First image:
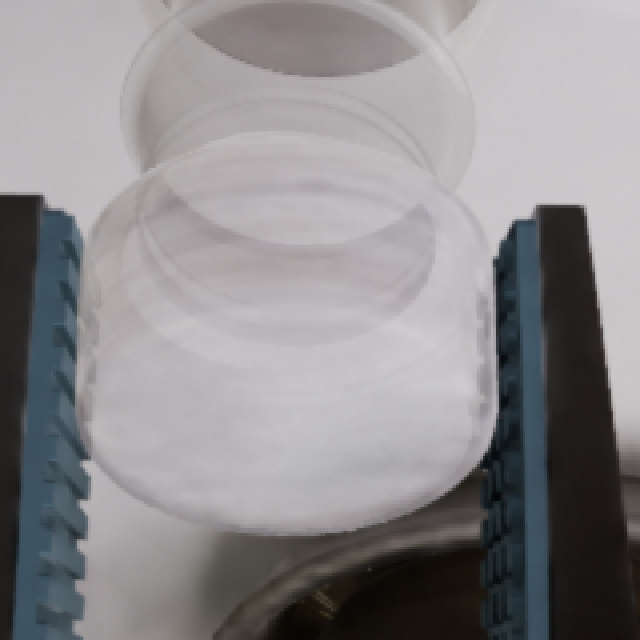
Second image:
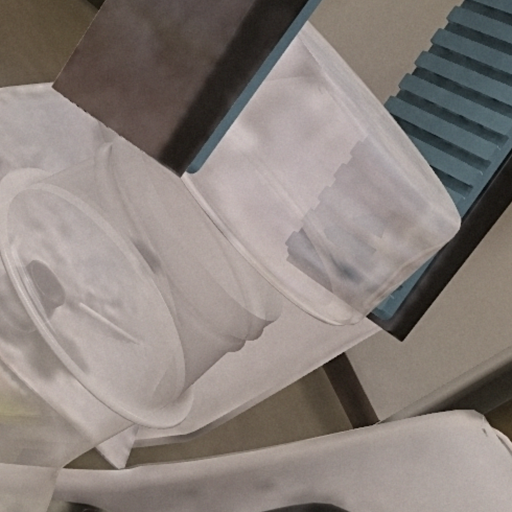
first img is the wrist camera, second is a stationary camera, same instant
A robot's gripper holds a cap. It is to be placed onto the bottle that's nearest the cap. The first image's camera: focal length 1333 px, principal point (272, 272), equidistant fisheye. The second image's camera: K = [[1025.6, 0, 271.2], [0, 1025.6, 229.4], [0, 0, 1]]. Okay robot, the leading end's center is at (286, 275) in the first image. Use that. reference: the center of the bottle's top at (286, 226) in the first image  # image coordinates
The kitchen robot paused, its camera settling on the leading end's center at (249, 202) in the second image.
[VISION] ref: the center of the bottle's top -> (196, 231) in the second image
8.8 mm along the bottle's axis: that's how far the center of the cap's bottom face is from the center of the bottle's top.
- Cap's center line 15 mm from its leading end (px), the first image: (286, 394)
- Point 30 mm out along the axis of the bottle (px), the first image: (264, 448)
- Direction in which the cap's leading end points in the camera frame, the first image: [0.01, -0.76, 0.64]
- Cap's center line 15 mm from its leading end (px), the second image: (336, 130)
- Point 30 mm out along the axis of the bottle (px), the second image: (381, 107)
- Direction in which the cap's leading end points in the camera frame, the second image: [-0.75, 0.62, 0.23]
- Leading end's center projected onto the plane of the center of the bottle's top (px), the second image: (196, 238)
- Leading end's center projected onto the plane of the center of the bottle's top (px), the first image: (292, 216)
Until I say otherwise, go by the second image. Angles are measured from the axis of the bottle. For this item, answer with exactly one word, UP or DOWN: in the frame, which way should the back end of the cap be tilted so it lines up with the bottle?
DOWN
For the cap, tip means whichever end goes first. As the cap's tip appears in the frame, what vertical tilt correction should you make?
Tip tilted up
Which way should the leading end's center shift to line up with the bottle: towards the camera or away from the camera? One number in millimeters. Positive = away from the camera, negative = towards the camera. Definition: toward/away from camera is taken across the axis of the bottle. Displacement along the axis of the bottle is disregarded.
1.5
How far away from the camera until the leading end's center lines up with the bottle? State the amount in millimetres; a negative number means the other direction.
1.5
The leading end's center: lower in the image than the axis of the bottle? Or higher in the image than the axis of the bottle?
Lower
